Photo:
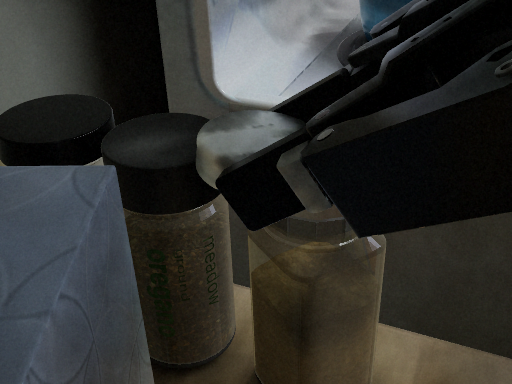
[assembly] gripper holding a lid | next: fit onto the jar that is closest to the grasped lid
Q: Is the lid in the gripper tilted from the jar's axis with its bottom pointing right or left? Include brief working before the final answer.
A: Bottom at (258,165)
10 mm back along its center line: (260,140)
If it were straight, that would be at (257,139)
The difference has a component of 2.5 px right
At about 2.9 px/mm, that's 2.5 / 2.9 = 0.9 mm
Its top leans asin(0.9 / 10) = 5° that way, so its bottom points left
So: Left

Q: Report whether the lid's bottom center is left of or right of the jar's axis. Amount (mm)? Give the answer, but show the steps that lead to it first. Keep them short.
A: Bottom at (258,165), jar at (316,191)
Gap along the axis ≈ 8.5 mm
Pushed straight on, it lands at (258,185)
Its miss has a component of 57.8 px left
Scale that way ≈ 2.8 px/mm
Offset = 57.8 / 2.8 = 20.6 mm
So: 20.6 mm left

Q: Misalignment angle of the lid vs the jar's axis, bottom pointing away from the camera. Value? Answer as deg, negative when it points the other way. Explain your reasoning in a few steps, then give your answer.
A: If it were straight, the lid would be seen about 60° from end-on
It's seen about 59° from end-on
Its top leans 60 - 59 = 1° closer to the camera, so its bottom points farther from the camera
So: 1

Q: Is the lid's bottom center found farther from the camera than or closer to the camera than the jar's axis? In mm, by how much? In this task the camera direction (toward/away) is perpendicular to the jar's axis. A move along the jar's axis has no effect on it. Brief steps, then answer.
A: Bottom at (258,165), jar at (316,191)
Gap along the axis ≈ 8.5 mm
Pushed straight on, it lands at (258,185)
Its miss has a component of 5.4 px farther from the camera
Scale that way ≈ 1.48 px/mm
Offset = 5.4 / 1.48 = 3.6 mm
So: 3.6 mm farther
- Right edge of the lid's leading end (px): (320,169)
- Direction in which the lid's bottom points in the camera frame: [-0.06, 0.83, 0.55]
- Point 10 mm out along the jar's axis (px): (317,166)
